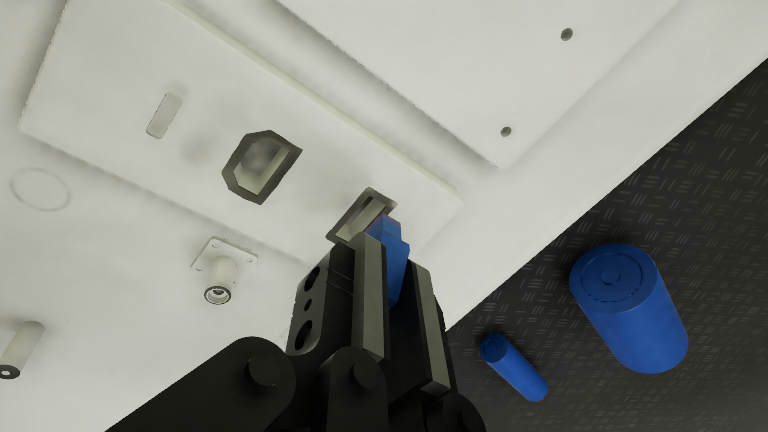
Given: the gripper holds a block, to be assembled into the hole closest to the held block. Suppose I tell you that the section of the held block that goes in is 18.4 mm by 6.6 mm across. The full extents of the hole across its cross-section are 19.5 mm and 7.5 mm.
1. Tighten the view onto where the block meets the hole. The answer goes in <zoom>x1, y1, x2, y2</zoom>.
<zoom>300, 110, 460, 270</zoom>
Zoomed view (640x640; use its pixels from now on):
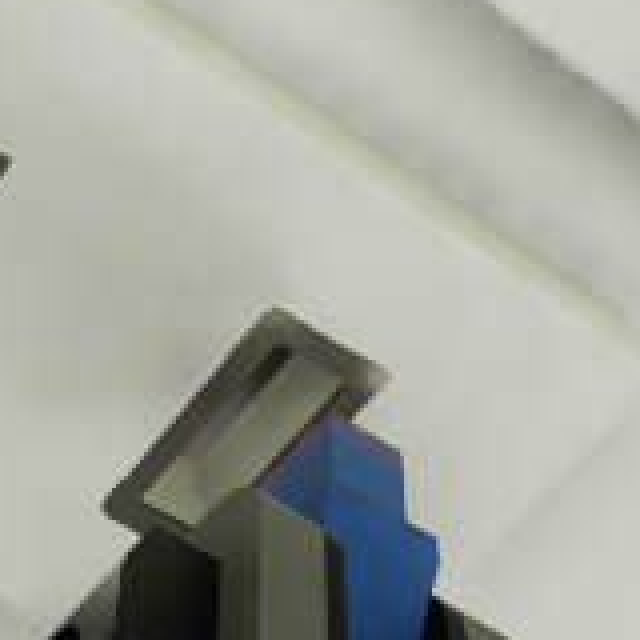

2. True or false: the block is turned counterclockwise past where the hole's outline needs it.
True

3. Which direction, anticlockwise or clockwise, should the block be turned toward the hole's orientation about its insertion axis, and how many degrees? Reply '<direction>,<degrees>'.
clockwise,2

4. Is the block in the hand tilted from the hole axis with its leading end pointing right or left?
right

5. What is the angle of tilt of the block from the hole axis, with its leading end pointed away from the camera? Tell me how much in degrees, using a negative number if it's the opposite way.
-1

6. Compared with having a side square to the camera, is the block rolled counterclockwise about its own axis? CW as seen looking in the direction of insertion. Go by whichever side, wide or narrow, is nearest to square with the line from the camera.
no

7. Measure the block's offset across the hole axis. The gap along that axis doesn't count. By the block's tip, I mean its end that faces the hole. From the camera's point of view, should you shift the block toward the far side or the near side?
The far side

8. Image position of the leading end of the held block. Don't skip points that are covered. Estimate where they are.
(291, 508)

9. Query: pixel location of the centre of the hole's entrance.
(241, 444)

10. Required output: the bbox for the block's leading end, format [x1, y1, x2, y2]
[185, 409, 403, 598]

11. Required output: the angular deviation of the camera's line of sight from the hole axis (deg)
37 degrees

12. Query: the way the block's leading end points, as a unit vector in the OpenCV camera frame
[-0.01, -0.62, 0.78]

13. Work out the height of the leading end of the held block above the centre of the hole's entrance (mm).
14.5 mm

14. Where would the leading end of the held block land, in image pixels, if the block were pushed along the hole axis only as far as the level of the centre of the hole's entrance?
(268, 395)
